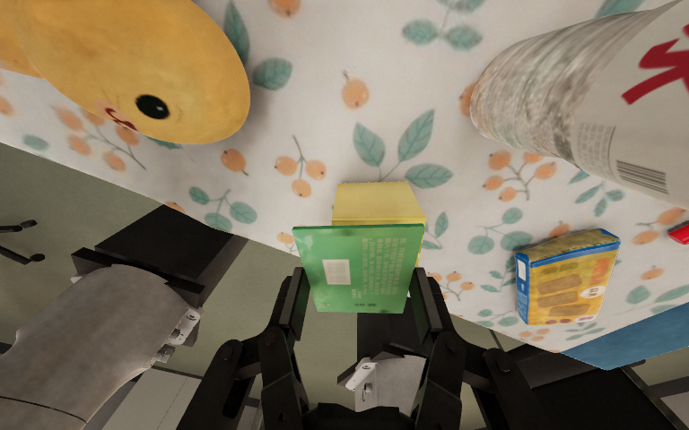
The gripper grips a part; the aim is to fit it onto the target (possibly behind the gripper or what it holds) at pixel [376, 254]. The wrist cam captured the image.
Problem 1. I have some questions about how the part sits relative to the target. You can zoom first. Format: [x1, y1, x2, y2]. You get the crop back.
[200, 160, 470, 430]
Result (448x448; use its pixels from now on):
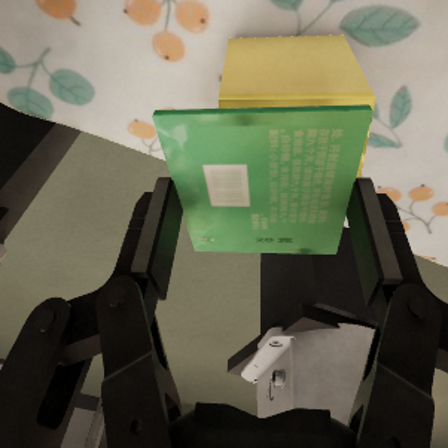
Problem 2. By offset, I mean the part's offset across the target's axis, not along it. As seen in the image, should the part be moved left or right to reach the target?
Right
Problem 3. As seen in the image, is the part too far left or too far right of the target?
Too far left
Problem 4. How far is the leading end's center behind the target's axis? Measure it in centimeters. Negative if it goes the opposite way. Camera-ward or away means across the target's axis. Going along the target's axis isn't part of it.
-1.3
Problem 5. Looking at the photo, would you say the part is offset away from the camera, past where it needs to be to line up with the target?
No
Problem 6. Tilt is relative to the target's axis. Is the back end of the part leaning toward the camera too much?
No
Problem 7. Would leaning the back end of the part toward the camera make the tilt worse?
No
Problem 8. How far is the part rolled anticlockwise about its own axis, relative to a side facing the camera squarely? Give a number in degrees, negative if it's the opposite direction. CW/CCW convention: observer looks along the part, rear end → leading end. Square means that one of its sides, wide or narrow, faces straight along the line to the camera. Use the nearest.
2
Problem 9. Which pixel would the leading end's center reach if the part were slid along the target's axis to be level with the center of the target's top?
[261, 138]
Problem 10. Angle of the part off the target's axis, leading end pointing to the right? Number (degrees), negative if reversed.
1
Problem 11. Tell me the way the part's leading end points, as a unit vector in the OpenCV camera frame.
[0.05, -0.64, 0.76]
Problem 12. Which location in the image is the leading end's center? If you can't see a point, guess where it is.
[261, 192]
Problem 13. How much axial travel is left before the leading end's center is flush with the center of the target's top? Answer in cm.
3.3 cm
